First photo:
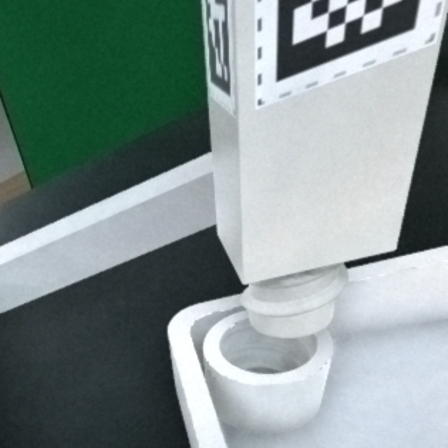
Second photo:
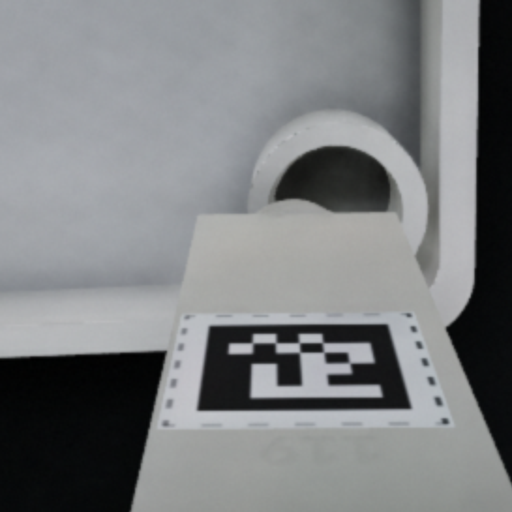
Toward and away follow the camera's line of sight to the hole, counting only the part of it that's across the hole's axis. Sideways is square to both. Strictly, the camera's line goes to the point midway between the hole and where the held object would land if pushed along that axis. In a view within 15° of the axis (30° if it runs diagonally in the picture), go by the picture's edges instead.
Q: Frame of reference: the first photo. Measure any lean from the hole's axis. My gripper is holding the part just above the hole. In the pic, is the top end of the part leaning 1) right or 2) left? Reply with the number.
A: 2
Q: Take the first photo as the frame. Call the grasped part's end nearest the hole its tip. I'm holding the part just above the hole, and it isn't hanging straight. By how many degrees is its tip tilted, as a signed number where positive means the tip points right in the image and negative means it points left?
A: 3°
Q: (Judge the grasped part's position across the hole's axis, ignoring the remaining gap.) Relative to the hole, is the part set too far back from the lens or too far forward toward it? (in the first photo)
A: Too far back from the lens, 8.6 mm.
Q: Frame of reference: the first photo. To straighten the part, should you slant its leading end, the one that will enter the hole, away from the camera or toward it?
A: away
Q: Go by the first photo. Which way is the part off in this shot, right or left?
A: It's off to the right.
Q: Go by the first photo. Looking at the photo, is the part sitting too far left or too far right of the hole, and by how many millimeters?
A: Too far right, 5.2 mm
